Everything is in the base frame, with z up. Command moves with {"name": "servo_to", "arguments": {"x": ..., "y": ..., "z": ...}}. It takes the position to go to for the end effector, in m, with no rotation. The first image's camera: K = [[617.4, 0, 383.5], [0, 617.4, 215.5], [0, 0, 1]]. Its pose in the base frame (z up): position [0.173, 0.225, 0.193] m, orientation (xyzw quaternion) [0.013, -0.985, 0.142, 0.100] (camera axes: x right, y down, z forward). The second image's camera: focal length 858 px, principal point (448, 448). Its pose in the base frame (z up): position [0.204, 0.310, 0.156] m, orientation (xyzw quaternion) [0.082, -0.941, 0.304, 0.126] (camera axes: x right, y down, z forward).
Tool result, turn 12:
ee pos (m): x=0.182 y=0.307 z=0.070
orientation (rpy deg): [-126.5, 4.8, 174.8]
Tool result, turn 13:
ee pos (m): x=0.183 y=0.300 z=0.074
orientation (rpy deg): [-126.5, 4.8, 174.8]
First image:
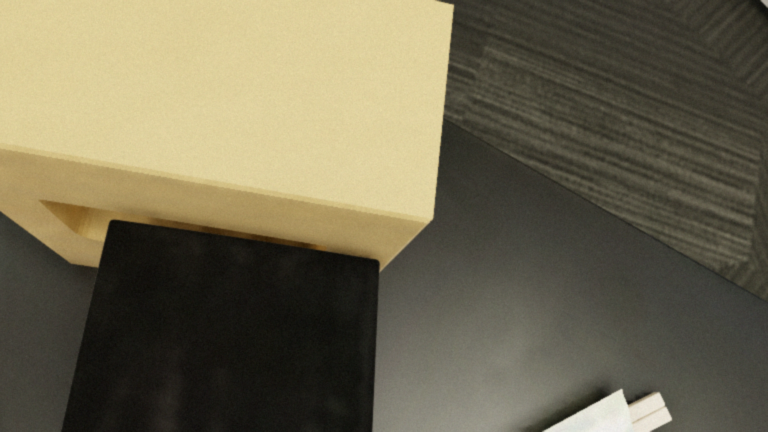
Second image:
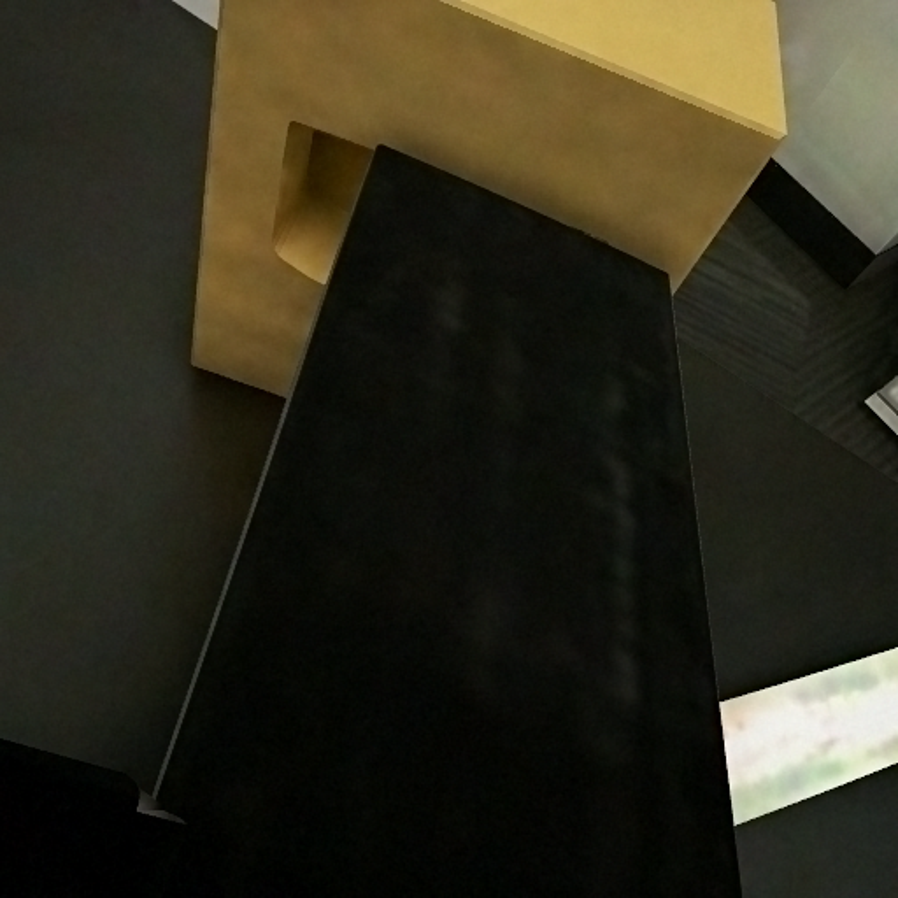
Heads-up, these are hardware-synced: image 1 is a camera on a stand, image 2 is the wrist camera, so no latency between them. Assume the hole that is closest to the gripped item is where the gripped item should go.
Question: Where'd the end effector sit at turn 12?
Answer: x=0.182 y=0.307 z=0.070
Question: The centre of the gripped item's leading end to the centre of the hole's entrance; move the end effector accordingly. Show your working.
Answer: Now at x=0.183 y=0.300 z=0.074
Move by x=0.011 y=-0.004 z=-0.003
x: 0.183 + 0.011 = 0.194
y: 0.300 - 0.004 = 0.296
z: 0.074 - 0.003 = 0.071
Final answer: {"name": "servo_to", "arguments": {"x": 0.194, "y": 0.296, "z": 0.071}}
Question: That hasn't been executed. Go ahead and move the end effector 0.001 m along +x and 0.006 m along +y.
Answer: {"name": "servo_to", "arguments": {"x": 0.184, "y": 0.306, "z": 0.074}}
